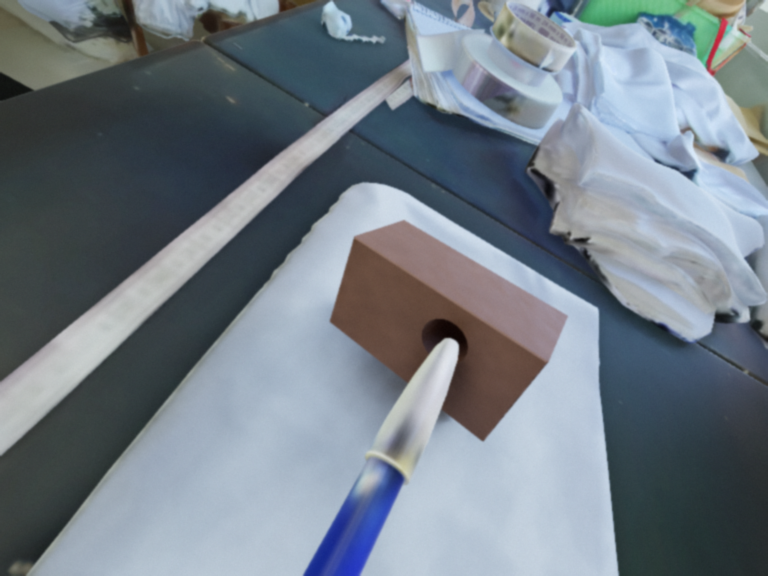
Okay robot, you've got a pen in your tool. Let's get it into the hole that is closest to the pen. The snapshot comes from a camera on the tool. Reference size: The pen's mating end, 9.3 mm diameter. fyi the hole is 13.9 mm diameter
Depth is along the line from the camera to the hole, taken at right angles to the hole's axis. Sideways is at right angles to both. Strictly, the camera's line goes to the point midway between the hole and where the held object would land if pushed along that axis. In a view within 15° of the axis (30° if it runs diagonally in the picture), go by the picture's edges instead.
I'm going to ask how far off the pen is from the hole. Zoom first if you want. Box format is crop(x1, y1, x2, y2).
crop(370, 260, 540, 430)
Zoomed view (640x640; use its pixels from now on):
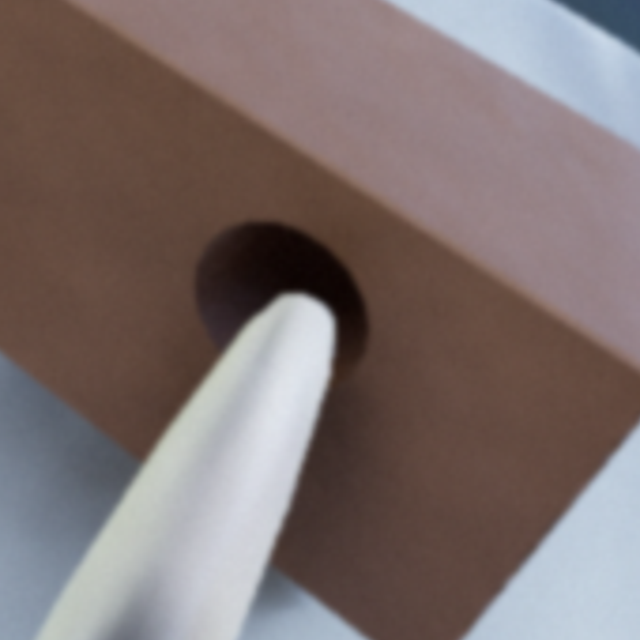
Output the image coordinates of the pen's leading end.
[306, 311]
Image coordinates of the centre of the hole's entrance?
[278, 308]
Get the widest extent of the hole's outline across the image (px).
193
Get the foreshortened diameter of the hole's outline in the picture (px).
149
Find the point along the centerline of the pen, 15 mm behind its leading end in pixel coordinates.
[221, 477]
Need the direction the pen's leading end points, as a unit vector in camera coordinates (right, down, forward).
[0.48, -0.59, 0.65]
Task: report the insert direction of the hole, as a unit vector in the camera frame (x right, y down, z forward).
[0.56, -0.32, 0.77]
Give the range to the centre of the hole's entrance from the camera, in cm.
10.1 cm
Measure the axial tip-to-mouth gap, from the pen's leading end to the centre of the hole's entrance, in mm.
3.4
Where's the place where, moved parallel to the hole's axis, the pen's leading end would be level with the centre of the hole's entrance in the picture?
[326, 291]
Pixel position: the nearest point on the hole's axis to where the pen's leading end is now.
[257, 329]
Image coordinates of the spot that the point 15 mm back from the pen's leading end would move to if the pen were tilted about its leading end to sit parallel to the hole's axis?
[205, 418]
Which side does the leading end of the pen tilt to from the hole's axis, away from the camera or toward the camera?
Toward
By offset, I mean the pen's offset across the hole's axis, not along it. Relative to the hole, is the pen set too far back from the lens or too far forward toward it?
Too far forward toward the lens, 4.2 mm.
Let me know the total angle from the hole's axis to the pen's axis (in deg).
18
